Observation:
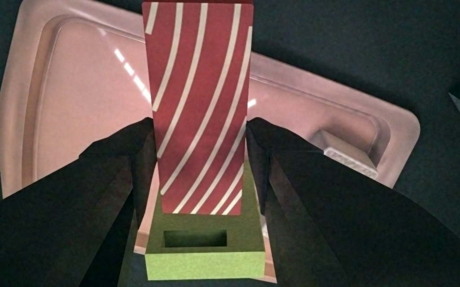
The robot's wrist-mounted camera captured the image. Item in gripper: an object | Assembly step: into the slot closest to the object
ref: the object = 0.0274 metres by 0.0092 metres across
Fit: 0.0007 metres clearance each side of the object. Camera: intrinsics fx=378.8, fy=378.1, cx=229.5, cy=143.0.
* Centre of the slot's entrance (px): [194, 238]
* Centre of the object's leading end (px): [202, 205]
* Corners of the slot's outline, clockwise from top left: [163, 230], [226, 229], [227, 246], [160, 247]
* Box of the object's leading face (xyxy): [162, 196, 240, 215]
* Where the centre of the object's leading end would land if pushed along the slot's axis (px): [204, 270]
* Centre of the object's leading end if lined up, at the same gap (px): [191, 176]
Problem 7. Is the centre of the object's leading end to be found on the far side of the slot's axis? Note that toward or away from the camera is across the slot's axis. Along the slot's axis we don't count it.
No
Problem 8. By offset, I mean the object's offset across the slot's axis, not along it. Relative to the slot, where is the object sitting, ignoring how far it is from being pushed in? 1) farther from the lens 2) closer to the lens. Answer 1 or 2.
2
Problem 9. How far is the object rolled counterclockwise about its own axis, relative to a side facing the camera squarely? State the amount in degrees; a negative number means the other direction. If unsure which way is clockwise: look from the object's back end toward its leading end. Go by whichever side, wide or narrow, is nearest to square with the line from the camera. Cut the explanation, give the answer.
-3
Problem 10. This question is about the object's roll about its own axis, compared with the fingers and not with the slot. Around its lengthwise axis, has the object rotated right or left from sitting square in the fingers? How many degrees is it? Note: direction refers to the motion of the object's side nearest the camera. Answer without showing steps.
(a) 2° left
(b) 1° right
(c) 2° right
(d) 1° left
a
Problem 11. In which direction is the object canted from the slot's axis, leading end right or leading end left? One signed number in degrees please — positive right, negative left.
-1
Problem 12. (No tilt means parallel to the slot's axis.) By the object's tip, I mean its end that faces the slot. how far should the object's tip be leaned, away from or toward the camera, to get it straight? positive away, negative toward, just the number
-6°
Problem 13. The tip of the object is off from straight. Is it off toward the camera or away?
away
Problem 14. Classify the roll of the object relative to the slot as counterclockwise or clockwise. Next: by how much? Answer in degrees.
Clockwise, 2°
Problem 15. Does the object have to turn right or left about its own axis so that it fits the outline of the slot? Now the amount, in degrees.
Right, 2°
